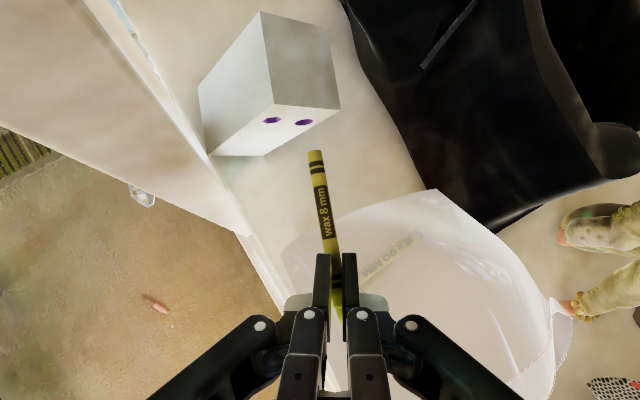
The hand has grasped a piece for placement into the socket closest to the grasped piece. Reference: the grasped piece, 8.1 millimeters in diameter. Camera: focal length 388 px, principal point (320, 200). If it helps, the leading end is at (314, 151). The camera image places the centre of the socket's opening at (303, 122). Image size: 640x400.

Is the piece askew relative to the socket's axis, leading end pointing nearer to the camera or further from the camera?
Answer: Further
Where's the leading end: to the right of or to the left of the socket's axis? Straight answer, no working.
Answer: Right
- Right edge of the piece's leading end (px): (321, 150)
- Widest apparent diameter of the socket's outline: 18 px
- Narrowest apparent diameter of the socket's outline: 6 px
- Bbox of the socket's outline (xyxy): [295, 119, 312, 125]
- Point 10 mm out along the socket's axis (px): (306, 140)
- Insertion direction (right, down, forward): [-0.16, -0.98, 0.11]
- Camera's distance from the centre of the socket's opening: 21.6 cm
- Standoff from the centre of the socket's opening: 16.9 mm
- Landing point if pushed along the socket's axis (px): (309, 121)
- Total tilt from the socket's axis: 4°
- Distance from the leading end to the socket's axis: 2.9 mm
